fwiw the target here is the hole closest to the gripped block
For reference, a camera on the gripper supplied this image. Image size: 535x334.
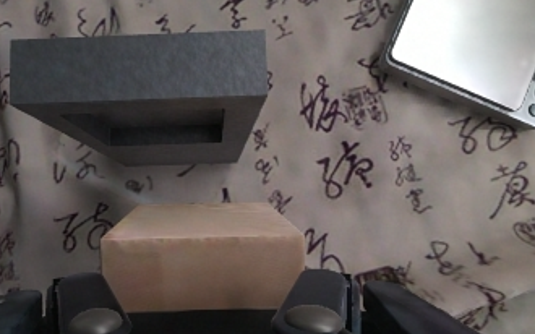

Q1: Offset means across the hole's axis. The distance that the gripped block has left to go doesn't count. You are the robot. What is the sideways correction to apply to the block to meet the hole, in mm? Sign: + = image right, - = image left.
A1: -18.4 mm
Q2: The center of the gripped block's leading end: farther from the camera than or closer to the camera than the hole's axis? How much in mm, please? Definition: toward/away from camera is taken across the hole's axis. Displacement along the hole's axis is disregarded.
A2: Unclear from this view: somewhere between 33.0 mm closer and 20.0 mm closer. A closer look or another angle would help.
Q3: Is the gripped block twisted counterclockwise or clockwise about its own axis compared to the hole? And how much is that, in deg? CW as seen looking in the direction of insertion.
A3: clockwise, 2 degrees
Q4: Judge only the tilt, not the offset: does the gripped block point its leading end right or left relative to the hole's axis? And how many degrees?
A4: 0 degrees
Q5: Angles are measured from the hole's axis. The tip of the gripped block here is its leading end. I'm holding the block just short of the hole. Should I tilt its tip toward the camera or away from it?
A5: Away from the camera.
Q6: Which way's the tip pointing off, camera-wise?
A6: Toward the camera.
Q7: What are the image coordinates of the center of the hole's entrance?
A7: [155, 131]
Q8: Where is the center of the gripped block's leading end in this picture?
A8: [202, 216]
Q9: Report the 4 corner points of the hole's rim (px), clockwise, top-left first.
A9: [57, 114], [224, 108], [221, 142], [108, 146]
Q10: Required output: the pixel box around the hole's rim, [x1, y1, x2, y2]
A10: [57, 108, 224, 146]
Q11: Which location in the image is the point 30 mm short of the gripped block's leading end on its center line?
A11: [204, 293]
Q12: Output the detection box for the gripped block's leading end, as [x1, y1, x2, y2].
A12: [97, 201, 305, 238]
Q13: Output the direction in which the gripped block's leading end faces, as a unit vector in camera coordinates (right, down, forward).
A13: [-0.02, -0.99, -0.10]
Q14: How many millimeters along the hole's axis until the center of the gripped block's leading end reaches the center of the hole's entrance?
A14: 38.7 mm
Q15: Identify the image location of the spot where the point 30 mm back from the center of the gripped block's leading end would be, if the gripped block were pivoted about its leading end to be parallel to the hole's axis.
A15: [204, 298]
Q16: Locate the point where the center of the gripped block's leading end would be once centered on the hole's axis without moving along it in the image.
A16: [156, 217]
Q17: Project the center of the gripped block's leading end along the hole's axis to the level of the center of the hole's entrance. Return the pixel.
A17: [199, 114]
